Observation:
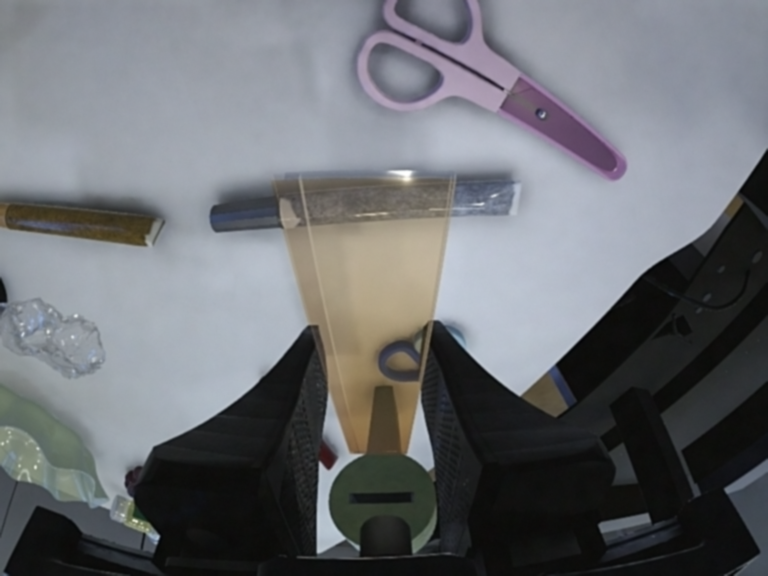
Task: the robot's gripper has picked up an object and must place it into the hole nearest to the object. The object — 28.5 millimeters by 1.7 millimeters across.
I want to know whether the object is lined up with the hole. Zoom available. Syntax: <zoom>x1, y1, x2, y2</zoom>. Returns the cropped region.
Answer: <zoom>210, 290, 490, 570</zoom>
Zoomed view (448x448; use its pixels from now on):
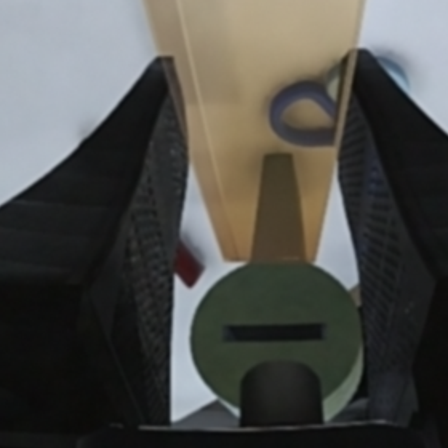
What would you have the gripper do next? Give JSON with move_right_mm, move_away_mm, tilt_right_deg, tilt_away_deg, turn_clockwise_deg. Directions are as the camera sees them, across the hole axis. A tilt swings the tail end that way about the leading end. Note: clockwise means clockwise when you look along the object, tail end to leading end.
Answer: {"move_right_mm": -6.9, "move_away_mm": -12.7, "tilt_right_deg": -3, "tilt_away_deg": 12, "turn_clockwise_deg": 0}
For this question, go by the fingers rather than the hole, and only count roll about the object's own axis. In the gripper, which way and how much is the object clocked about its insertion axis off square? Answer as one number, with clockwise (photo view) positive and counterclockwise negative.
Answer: 2°
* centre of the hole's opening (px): (274, 333)
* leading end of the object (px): (269, 260)
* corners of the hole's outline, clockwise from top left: (227, 325), (322, 323), (322, 339), (226, 341)
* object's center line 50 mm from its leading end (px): (266, 210)
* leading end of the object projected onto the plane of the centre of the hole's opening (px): (281, 295)
